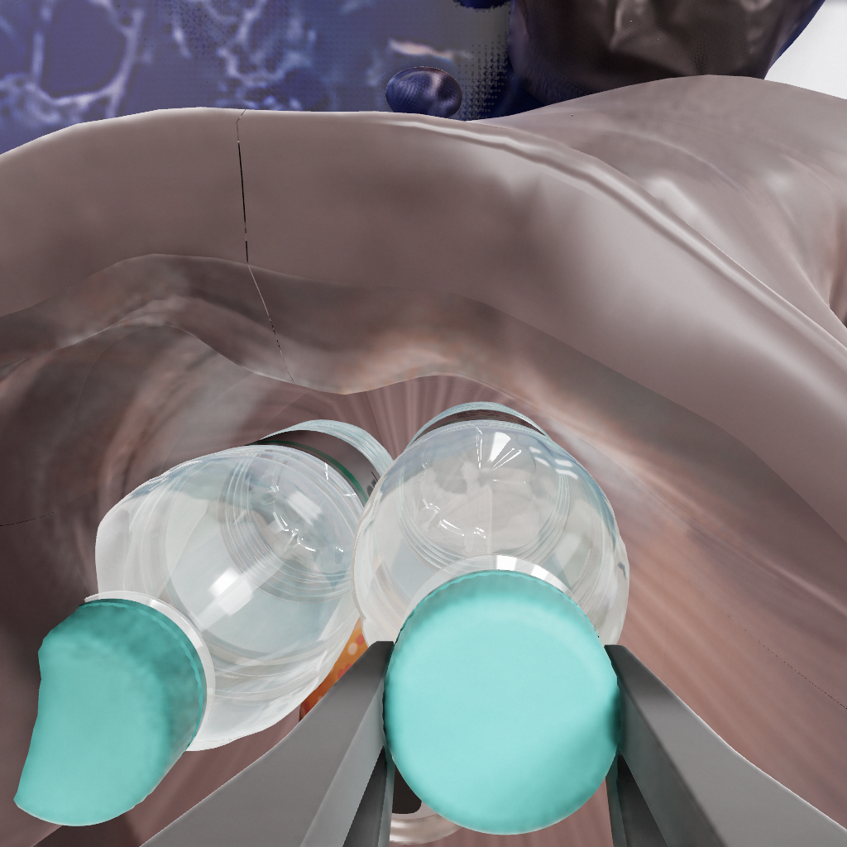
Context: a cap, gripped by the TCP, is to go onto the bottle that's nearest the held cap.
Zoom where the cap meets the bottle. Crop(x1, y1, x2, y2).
crop(260, 430, 670, 840)
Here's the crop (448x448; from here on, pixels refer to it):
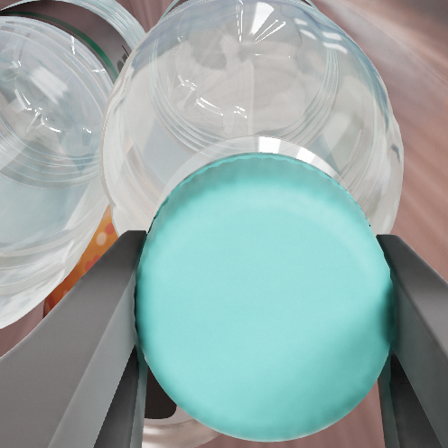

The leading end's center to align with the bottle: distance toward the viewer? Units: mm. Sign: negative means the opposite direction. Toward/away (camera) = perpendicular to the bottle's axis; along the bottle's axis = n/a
-2

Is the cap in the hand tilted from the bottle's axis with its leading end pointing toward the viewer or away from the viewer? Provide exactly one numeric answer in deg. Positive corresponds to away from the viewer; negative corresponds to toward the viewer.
5

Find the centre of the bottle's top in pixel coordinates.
(256, 240)

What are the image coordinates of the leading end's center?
(259, 268)

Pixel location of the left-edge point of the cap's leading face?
(143, 276)

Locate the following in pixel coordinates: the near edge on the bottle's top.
(247, 136)

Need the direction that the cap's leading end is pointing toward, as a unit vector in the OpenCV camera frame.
[0.07, 0.01, 1.00]

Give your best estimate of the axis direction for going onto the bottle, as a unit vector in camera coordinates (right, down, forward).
[0.06, -0.08, 1.00]

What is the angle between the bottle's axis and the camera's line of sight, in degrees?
21 deg

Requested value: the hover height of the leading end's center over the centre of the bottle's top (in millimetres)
15 mm

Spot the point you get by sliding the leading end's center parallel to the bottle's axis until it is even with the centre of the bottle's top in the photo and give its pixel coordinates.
(256, 227)
